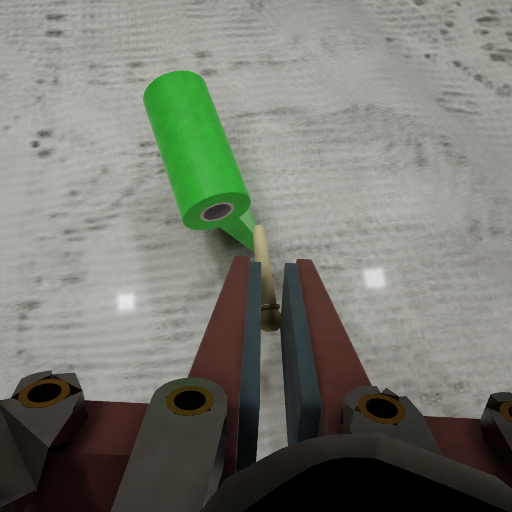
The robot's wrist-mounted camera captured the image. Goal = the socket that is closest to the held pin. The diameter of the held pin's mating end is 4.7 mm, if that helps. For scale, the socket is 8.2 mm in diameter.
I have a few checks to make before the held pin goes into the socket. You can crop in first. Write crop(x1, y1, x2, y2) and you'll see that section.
crop(190, 150, 350, 310)
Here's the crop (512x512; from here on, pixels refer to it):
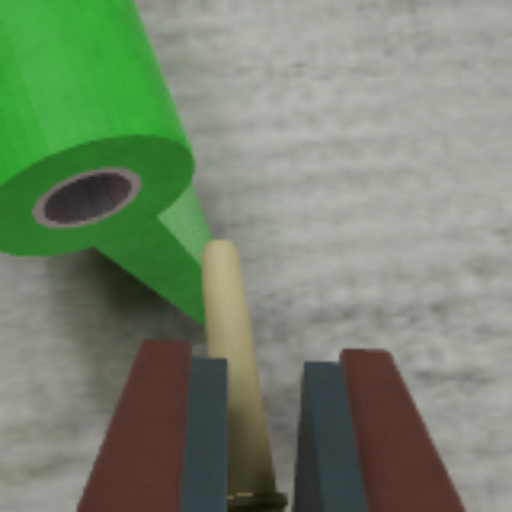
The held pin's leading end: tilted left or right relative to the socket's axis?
right
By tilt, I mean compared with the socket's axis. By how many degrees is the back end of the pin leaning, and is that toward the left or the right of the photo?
13°, toward the left.
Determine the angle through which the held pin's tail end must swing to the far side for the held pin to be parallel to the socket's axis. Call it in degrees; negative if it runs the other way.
-6
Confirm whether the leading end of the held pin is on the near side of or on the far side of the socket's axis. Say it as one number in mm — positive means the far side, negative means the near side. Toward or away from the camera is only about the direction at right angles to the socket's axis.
4.5
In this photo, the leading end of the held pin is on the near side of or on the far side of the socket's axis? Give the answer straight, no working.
far side
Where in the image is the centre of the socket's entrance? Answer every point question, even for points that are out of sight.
[87, 198]
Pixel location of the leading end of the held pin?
[218, 243]
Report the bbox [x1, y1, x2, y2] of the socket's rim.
[43, 173, 131, 222]
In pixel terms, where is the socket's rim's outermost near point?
[78, 179]
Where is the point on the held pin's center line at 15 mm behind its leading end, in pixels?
[238, 408]
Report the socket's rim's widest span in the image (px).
92
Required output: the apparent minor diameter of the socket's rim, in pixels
42
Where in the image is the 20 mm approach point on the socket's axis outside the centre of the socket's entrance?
[160, 402]
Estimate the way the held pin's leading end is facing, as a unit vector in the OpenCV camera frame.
[-0.12, -0.97, 0.23]
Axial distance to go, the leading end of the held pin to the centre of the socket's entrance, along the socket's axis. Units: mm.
6.4 mm
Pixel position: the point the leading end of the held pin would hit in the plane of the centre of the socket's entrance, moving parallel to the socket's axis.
[194, 182]
